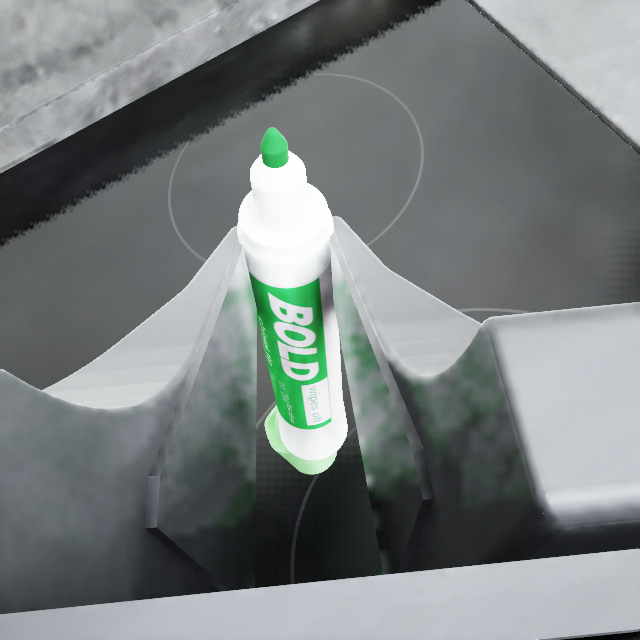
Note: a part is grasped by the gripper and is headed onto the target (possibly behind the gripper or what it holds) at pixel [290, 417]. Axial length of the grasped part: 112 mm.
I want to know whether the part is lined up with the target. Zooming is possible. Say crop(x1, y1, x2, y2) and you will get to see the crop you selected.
crop(260, 360, 390, 490)
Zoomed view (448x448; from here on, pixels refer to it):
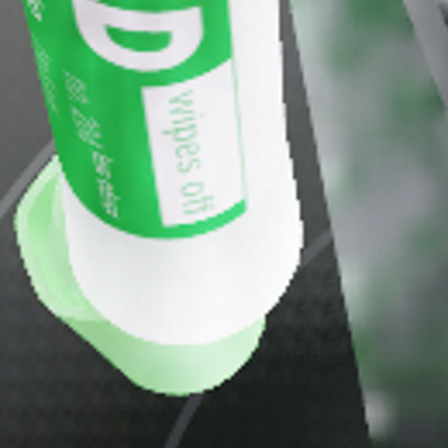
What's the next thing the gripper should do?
Swing the part's top 10° left, pivoting on its lower end. Move the part 7.7 mm left and 5.6 mm up in the image. Then guide it straight on.
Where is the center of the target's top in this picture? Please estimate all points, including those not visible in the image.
(105, 197)
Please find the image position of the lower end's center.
(184, 236)
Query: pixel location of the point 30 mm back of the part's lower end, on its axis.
(160, 65)
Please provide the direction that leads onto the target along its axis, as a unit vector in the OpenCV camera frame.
[0.23, 0.49, 0.84]
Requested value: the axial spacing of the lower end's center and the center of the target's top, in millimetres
3.4 mm
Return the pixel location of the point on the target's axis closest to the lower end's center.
(95, 181)
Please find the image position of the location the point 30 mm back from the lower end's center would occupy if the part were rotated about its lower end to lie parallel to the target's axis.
(86, 80)
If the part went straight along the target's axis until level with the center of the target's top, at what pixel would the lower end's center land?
(194, 251)
